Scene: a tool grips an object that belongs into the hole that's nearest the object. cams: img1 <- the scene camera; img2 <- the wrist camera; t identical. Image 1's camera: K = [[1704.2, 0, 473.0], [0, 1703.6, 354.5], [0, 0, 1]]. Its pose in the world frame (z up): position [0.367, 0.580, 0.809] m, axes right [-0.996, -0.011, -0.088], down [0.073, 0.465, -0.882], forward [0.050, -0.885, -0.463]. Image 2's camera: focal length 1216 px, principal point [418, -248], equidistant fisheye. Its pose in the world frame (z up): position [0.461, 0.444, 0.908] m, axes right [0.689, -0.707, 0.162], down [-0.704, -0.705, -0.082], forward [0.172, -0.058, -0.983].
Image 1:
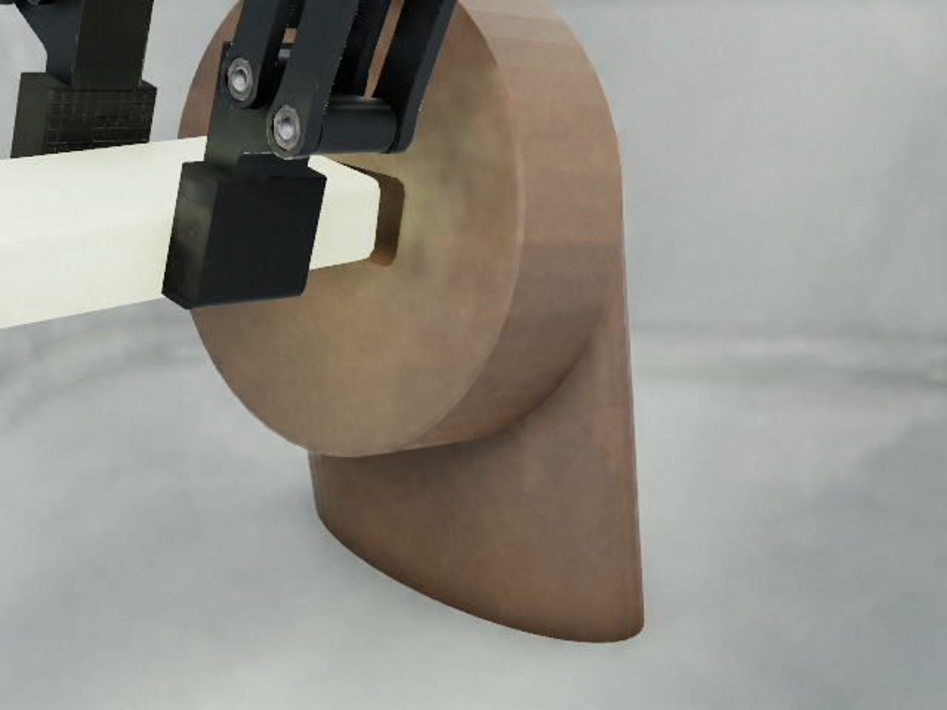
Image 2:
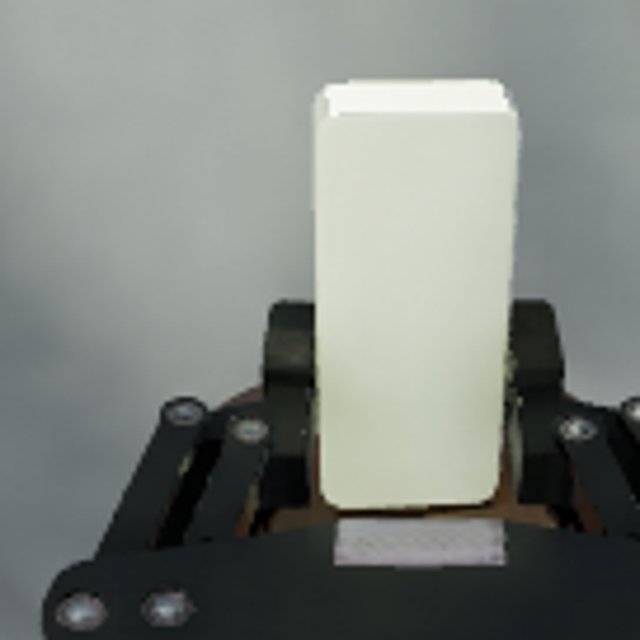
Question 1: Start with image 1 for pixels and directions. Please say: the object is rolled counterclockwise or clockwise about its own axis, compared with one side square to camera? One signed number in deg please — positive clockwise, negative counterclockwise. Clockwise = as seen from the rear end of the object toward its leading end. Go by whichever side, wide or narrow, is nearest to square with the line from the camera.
22
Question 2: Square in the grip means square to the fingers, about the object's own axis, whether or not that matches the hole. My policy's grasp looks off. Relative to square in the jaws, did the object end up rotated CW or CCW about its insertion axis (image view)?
CCW
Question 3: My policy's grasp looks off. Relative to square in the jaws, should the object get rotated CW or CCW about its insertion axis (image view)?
CW
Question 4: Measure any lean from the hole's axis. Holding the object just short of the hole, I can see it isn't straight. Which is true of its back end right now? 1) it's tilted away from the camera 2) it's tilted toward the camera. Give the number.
1
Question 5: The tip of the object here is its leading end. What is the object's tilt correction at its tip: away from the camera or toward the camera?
The tip needs 4° away from the camera.
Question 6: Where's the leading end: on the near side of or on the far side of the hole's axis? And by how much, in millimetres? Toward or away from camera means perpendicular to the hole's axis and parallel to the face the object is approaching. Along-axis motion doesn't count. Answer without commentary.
3 mm to the near side
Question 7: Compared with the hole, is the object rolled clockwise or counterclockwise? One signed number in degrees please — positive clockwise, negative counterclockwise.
5
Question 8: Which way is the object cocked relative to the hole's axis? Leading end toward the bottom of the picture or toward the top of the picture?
Up
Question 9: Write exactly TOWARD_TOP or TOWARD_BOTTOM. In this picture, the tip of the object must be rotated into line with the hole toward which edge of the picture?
TOWARD_BOTTOM
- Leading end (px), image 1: [322, 191]
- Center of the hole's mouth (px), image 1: [328, 203]
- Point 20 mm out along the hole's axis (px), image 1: [226, 203]
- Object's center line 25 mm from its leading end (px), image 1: [183, 212]
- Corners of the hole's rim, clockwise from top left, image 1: [266, 142], [407, 180], [394, 270], [255, 225]
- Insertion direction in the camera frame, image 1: [0.67, -0.06, 0.74]
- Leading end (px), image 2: [408, 488]
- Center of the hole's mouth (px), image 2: [418, 489]
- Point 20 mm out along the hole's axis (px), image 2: [418, 418]
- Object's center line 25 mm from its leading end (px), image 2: [410, 381]
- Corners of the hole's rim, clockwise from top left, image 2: [325, 472], [496, 451], [513, 503], [334, 526]
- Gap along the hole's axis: 4 mm
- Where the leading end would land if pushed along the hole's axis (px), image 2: [408, 500]
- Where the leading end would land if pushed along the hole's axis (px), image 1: [339, 191]
